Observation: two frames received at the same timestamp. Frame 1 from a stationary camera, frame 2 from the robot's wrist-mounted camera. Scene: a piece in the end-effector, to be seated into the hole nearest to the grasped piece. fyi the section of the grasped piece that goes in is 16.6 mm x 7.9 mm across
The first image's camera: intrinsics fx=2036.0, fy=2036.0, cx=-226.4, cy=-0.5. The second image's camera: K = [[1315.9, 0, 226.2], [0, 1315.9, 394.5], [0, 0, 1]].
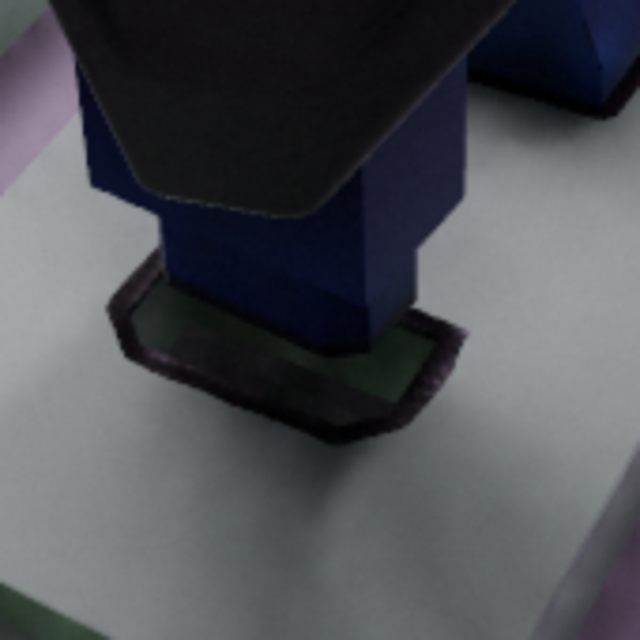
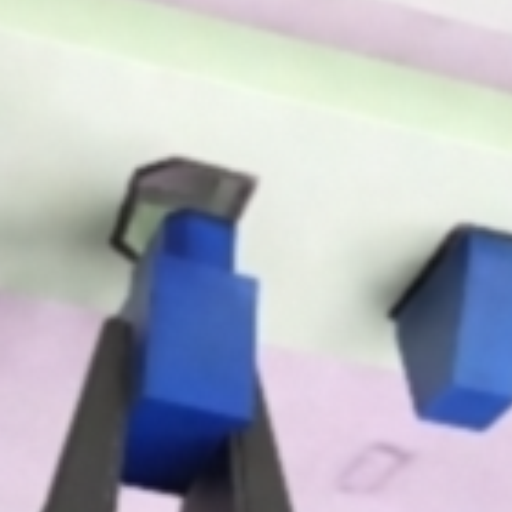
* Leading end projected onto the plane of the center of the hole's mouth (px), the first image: (278, 329)
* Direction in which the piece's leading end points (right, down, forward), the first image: [0.18, 0.80, 0.57]
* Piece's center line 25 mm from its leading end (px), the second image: (165, 439)
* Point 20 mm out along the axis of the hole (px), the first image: (264, 116)
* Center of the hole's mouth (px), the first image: (272, 334)
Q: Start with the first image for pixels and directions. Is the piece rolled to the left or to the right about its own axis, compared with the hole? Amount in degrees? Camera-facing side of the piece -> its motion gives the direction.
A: Left, 6 deg
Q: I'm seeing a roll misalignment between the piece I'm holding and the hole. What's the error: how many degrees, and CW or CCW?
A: 6° CW
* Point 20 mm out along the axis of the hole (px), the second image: (163, 365)
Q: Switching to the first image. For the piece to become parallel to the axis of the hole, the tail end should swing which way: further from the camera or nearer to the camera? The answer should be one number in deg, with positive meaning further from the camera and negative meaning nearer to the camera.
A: -1
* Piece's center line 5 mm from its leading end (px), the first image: (274, 232)
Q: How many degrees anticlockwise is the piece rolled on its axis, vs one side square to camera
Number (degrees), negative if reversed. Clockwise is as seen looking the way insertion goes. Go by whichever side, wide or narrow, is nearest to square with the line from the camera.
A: -35
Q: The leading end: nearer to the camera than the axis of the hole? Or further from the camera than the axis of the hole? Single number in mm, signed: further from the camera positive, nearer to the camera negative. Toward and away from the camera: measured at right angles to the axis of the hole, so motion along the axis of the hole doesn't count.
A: 0.5
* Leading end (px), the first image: (277, 286)
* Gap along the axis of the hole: 4.3 mm
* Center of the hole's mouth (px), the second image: (178, 219)
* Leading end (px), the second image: (179, 251)
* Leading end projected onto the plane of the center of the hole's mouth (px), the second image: (182, 221)
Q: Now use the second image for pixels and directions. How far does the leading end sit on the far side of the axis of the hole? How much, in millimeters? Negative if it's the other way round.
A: 0.3
